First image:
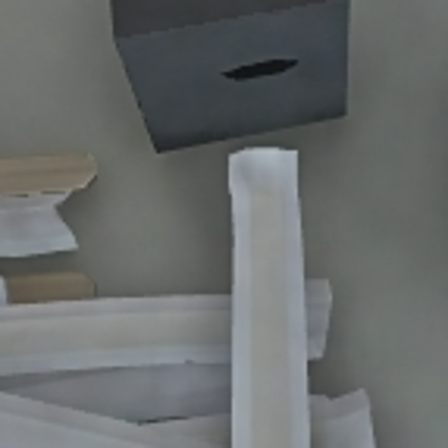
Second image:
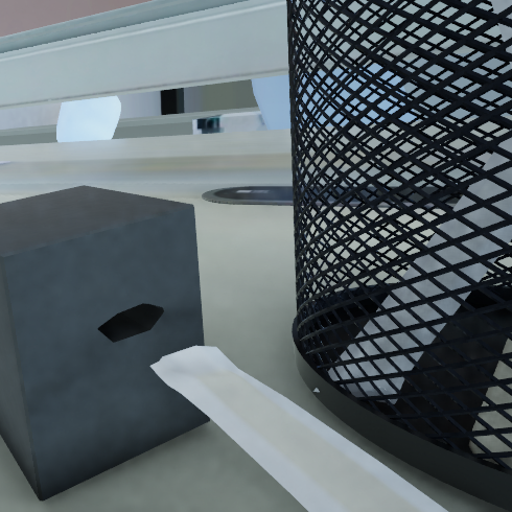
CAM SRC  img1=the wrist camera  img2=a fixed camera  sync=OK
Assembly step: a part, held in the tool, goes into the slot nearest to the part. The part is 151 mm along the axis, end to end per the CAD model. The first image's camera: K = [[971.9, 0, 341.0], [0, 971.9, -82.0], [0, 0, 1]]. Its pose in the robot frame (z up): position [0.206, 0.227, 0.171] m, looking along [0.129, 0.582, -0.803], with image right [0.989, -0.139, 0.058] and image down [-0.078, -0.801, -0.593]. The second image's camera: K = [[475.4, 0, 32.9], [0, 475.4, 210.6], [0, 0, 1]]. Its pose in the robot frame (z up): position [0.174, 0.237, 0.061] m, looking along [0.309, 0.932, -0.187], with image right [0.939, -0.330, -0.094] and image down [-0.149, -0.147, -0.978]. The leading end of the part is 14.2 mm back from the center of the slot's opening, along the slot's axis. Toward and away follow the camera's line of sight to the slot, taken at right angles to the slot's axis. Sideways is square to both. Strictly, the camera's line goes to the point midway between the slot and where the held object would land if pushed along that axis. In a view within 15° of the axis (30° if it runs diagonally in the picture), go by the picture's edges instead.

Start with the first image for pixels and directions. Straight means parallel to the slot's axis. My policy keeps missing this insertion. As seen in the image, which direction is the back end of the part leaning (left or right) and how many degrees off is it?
Left, 9 degrees
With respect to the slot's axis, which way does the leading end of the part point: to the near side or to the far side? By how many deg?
0 degrees
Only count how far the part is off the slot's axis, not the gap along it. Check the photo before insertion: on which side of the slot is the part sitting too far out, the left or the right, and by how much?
The left, 1.6 mm
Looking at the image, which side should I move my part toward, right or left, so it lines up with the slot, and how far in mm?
Right, 1.6 mm
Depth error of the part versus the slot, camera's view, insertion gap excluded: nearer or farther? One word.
nearer
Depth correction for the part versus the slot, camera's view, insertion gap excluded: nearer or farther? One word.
farther
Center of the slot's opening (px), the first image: x=259, y=69
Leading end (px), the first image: x=263, y=149
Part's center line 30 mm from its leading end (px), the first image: x=267, y=355
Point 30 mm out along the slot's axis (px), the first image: x=292, y=248
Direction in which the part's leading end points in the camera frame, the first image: [-0.06, -0.81, 0.59]
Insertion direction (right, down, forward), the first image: [-0.21, -0.79, 0.57]
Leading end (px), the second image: x=181, y=356
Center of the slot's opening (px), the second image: x=132, y=321
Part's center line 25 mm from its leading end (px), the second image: x=335, y=483
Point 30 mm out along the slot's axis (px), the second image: x=290, y=415
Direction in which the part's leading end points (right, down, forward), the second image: [-0.26, -0.16, 0.95]
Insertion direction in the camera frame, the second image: [-0.40, -0.14, 0.91]
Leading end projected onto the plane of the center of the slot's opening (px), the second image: x=123, y=321
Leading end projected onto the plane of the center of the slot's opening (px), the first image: x=249, y=69
